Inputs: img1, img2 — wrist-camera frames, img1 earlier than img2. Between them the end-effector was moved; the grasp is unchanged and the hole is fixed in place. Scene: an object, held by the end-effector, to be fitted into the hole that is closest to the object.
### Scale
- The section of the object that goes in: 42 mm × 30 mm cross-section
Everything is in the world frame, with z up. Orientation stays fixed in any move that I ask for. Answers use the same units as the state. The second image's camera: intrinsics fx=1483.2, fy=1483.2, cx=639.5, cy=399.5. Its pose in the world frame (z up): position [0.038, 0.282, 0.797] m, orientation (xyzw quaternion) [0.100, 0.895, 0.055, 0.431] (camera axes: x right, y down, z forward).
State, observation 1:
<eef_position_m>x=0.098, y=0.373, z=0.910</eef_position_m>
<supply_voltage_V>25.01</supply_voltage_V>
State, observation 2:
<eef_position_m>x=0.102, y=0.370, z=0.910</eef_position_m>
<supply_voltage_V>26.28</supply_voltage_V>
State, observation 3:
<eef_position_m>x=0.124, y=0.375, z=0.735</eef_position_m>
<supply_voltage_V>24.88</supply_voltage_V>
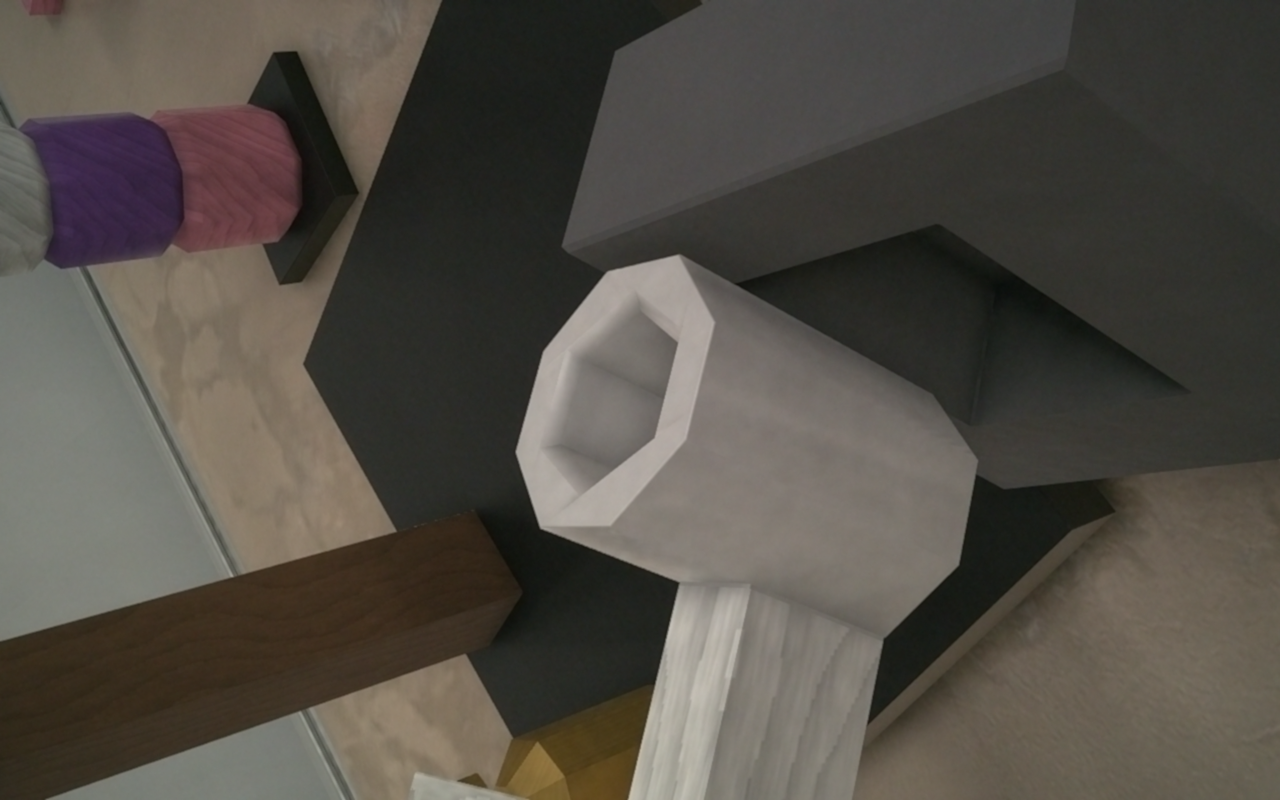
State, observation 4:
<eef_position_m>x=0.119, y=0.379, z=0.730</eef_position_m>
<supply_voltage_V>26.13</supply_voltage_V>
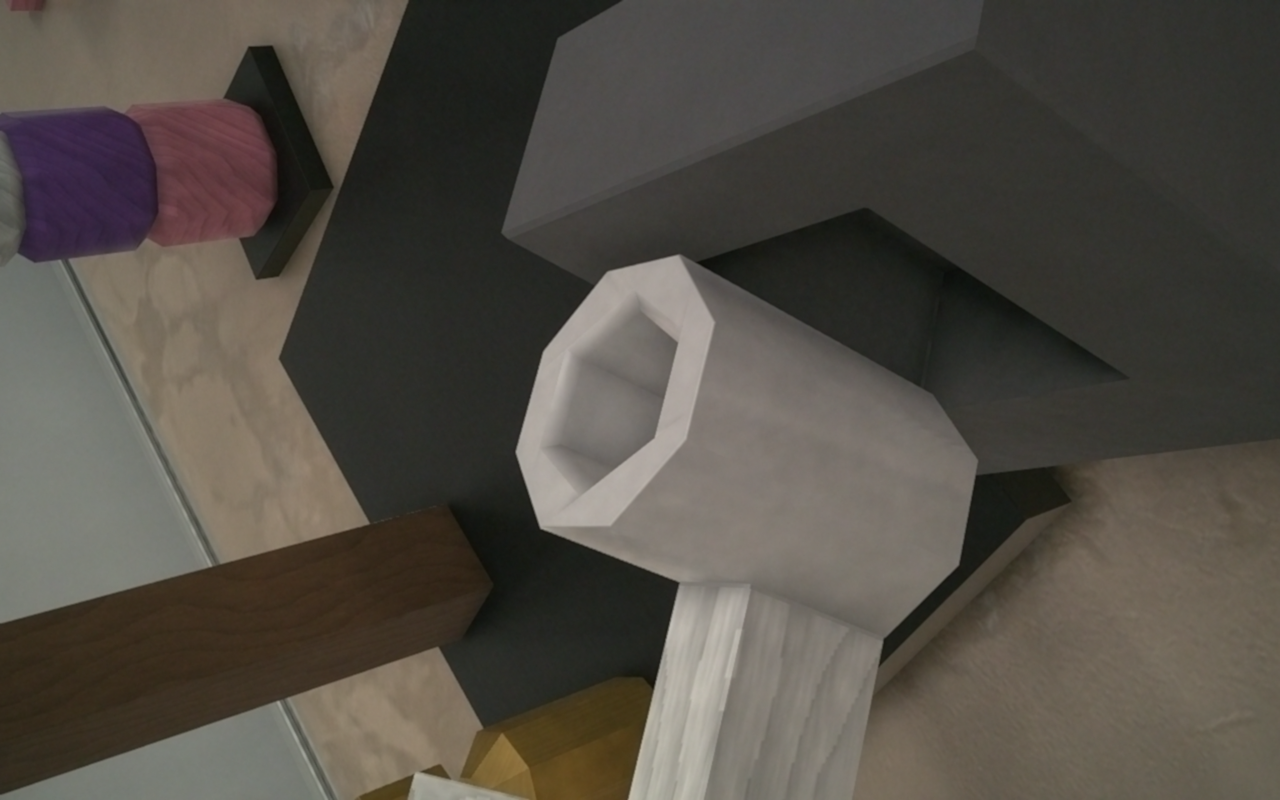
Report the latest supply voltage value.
26.13 V
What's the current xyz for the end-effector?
x=0.119, y=0.379, z=0.730
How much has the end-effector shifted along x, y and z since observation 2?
x=0.017, y=0.009, z=-0.180
